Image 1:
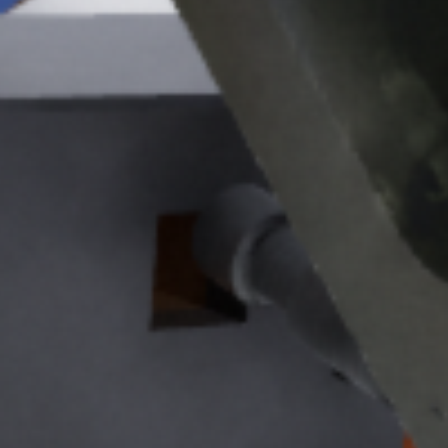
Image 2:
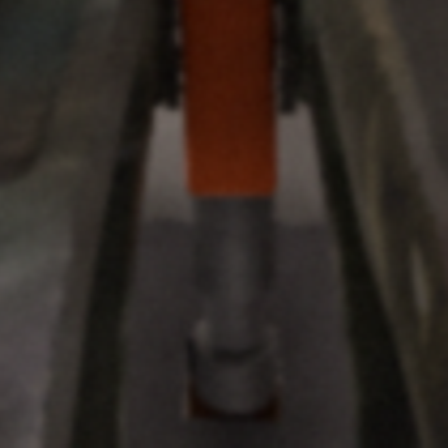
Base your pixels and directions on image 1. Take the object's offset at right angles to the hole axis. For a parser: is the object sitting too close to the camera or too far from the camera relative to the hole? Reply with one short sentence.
It is too close to the camera.

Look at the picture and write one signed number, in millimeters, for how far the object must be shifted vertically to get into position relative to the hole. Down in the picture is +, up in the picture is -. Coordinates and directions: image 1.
+3.8 mm

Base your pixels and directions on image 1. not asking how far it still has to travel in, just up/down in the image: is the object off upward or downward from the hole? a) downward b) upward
b

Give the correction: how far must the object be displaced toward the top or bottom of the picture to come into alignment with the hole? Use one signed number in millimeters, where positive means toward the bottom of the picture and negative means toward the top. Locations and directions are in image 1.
+3.8 mm

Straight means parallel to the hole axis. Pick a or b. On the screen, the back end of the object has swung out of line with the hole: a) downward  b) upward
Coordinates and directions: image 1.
a

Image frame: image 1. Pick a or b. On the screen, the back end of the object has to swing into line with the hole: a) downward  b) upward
b

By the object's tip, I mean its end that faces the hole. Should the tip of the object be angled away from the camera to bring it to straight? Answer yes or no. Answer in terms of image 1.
yes

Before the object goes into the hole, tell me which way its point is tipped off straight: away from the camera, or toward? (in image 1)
Toward
